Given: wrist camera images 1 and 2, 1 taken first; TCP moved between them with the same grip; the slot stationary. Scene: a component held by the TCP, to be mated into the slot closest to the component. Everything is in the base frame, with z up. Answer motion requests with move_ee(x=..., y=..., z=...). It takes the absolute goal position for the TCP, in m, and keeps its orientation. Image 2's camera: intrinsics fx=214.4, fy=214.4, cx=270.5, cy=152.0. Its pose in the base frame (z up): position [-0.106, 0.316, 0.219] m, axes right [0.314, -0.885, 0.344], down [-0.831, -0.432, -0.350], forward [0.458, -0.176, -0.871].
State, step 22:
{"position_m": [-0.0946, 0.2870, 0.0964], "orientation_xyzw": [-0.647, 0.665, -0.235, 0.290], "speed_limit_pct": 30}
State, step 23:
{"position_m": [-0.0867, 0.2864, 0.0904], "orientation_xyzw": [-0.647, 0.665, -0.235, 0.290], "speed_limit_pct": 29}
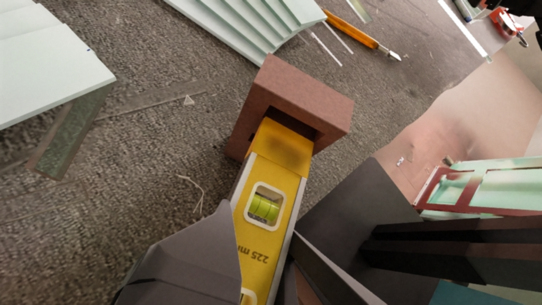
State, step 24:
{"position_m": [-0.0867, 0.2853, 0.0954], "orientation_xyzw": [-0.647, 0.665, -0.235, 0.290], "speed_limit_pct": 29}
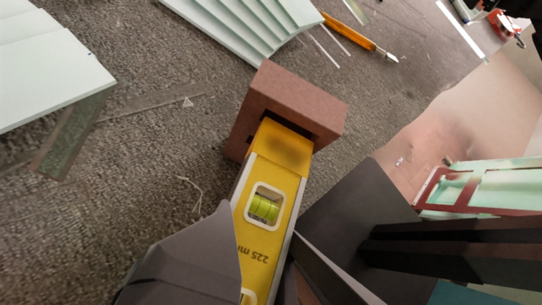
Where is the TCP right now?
[-0.0867, 0.2853, 0.0954]
